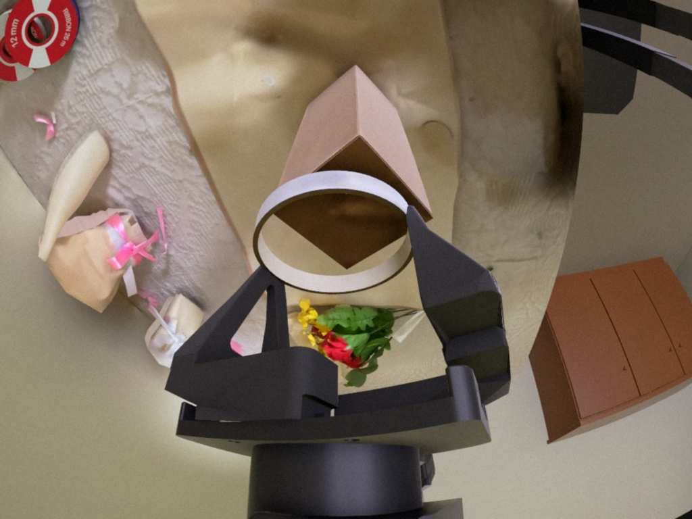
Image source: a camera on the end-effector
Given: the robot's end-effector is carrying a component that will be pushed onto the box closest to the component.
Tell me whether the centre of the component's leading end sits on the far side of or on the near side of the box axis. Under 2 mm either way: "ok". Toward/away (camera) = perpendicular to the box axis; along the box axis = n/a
far side
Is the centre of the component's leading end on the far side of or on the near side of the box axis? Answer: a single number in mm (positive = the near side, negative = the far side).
-7
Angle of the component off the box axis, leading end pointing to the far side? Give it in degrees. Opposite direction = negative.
-6.4
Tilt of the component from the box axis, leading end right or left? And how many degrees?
left, 3.5°
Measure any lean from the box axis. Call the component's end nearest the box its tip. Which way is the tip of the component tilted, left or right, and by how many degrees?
Left, 3.5 degrees
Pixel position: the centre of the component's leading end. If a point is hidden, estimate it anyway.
(334, 234)
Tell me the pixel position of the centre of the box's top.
(352, 213)
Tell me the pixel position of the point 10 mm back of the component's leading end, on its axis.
(335, 249)
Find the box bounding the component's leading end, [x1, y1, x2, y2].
[256, 171, 412, 278]
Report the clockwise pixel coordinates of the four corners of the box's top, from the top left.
(268, 211), (359, 135), (434, 218), (346, 270)
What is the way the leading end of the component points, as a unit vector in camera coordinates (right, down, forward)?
[-0.04, -0.80, 0.60]
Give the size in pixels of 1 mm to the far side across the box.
1.5
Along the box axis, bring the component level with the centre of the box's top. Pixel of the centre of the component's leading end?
(335, 222)
